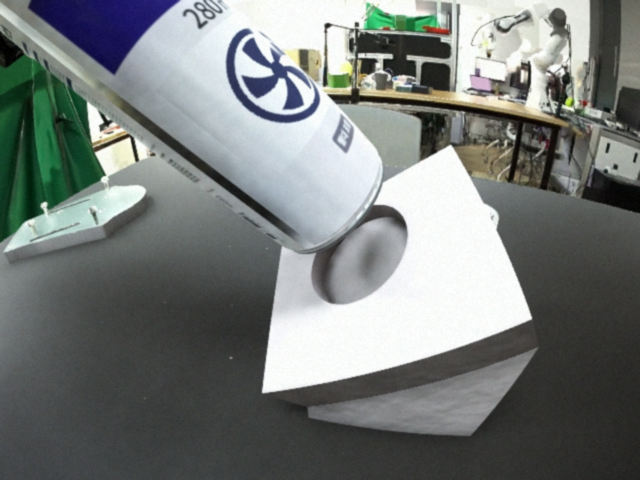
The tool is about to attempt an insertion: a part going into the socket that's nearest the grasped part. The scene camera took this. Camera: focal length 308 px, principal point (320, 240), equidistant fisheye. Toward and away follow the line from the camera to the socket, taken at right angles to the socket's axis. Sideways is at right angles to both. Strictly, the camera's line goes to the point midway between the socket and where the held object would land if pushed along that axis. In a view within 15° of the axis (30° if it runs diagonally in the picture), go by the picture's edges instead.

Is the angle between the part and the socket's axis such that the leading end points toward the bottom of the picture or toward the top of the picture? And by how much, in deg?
2° up

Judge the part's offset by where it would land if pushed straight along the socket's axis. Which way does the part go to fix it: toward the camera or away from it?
Away from the camera, 2 mm.

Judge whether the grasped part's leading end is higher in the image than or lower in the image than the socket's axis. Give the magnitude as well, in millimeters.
10 mm higher

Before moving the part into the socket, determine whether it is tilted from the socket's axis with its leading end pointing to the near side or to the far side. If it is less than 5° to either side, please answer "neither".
neither

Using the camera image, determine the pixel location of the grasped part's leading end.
(331, 199)

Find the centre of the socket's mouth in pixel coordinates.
(355, 251)

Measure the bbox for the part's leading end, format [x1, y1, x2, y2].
[286, 151, 385, 254]

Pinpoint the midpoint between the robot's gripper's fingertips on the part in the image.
(108, 13)

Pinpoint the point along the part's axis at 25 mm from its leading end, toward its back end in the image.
(292, 164)

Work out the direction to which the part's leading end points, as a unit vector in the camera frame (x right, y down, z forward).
[0.66, 0.52, 0.54]

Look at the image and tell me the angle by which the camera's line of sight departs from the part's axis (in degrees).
60

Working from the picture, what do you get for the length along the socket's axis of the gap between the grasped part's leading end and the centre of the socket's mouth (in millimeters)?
33

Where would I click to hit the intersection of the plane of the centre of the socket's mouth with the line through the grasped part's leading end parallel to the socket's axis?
(371, 239)
